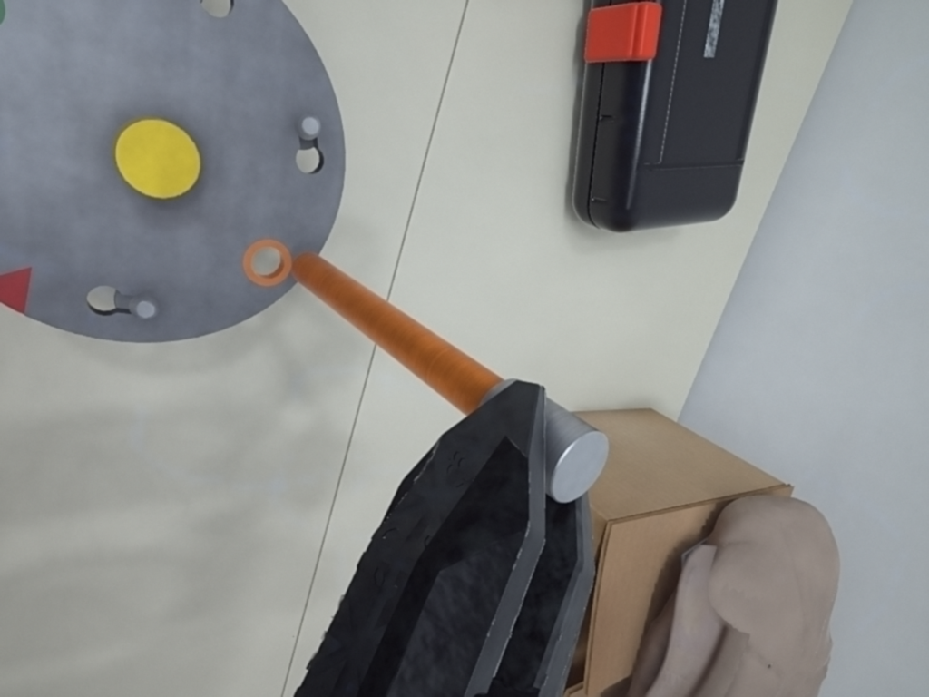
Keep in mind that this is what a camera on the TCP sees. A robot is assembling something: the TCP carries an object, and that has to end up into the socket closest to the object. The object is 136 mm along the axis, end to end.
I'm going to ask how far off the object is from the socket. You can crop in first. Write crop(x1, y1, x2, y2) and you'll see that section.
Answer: crop(200, 160, 360, 320)
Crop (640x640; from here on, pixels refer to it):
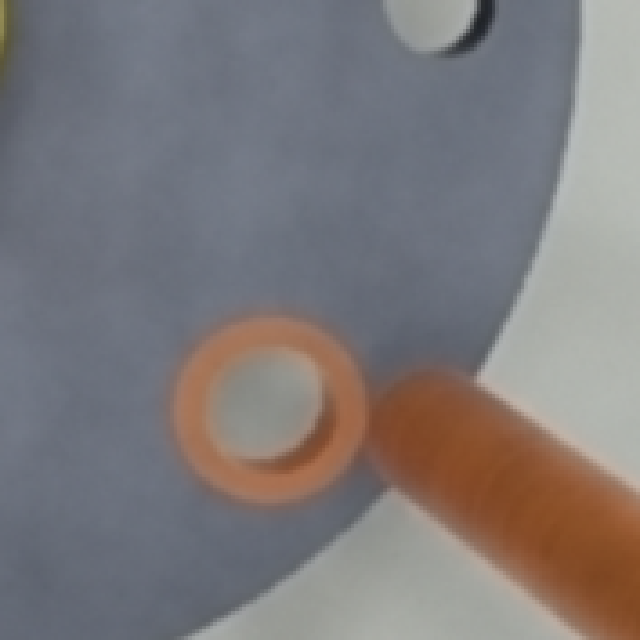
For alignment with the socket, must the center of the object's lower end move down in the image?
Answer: Yes
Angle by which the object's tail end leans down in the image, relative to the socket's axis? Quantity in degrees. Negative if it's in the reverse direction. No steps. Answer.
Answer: +4
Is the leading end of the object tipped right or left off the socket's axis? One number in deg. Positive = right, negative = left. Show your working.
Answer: Leading end at (415, 420)
30 mm back along its center line: (561, 527)
If it were straight, that would be at (527, 510)
The difference has a component of 33.4 px right
At about 12.07 px/mm, that's 33.4 / 12.07 = 2.8 mm
Its tail end leans asin(2.8 / 30) = 5° that way, so its leading end points left
=> -5
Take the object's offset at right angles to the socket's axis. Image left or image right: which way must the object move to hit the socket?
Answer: Image left
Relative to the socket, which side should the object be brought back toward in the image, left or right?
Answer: Left
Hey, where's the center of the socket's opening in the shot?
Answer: (272, 411)
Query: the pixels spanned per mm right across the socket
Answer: 10.6
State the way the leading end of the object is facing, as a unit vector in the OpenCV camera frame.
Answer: [-0.60, -0.39, 0.70]
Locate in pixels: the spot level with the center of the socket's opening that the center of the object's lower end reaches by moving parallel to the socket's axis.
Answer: (351, 369)
